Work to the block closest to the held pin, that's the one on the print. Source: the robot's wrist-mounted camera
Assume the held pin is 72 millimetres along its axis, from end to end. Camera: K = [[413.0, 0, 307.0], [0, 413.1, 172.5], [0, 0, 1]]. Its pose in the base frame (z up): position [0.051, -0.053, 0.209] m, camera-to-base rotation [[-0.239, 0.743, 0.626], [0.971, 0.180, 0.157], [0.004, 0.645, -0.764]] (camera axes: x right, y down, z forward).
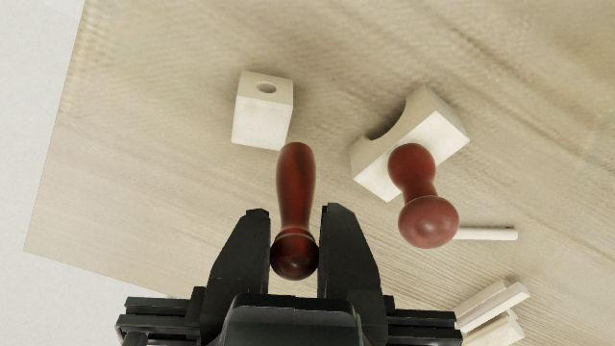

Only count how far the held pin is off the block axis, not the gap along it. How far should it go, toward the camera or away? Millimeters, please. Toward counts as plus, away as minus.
+2.3 mm
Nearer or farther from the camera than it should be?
farther
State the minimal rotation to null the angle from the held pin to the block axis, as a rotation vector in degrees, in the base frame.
[0, 3, 0]
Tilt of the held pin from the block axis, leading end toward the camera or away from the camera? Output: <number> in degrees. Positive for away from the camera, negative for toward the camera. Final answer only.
3
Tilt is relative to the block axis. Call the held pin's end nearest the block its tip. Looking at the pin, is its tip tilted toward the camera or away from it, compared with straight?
away
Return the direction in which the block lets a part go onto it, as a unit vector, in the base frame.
[0.00, 0.00, -1.00]
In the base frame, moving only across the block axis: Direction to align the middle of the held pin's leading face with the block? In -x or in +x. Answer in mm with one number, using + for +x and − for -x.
0.0
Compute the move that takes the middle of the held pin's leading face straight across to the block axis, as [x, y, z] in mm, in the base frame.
[0.0, -19.1, 0.0]
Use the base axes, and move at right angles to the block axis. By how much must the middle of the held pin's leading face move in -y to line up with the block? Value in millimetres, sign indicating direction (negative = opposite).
19.1
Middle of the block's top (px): (260, 126)
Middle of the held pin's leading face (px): (296, 156)
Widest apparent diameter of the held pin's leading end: 37 px
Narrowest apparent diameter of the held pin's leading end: 30 px
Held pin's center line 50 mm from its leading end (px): (294, 229)
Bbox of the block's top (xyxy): [230, 96, 293, 152]
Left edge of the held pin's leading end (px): (277, 154)
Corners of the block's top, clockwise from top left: (236, 96), (293, 107), (283, 152), (230, 143)
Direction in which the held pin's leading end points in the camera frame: [-0.01, -0.61, 0.79]
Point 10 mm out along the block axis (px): (259, 137)
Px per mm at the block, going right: 1.9
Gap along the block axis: 19.8 mm
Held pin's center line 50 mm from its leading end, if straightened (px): (294, 233)
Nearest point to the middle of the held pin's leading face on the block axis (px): (257, 149)
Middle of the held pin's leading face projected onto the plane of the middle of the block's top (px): (296, 133)
